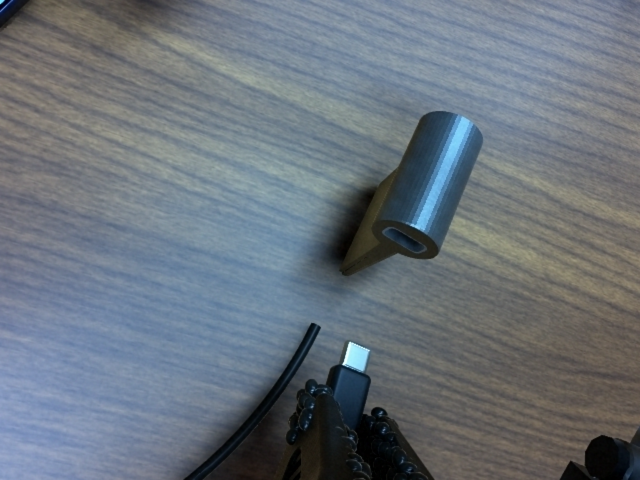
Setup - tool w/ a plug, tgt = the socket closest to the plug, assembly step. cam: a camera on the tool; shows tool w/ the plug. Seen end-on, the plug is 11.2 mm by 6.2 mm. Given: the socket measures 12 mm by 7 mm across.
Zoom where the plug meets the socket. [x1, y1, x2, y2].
[260, 190, 520, 450]
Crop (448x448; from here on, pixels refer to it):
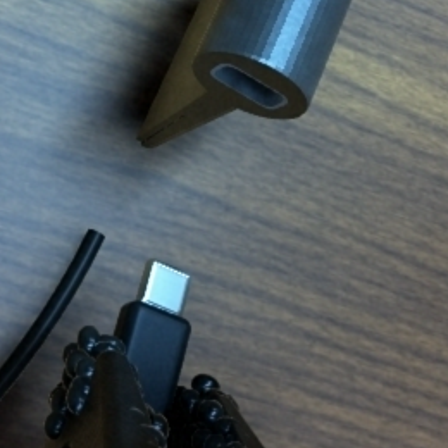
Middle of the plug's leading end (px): [170, 265]
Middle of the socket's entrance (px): [248, 86]
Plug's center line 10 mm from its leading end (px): [154, 325]
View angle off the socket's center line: 65°
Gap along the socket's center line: 0.034 m
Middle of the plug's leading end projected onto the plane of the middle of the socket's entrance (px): [246, 90]
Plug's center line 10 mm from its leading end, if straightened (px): [146, 322]
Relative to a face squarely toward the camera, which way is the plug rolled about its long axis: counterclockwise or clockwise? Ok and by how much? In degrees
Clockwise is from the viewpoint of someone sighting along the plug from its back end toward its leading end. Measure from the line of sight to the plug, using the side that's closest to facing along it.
Clockwise, 22°
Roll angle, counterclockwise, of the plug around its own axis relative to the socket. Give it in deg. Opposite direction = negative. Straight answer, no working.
-2
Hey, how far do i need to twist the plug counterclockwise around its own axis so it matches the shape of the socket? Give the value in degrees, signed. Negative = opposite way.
2
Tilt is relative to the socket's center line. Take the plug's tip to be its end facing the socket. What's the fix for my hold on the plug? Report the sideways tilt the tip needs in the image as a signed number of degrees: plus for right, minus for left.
8°
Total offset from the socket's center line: 0.002 m
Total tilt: 8°
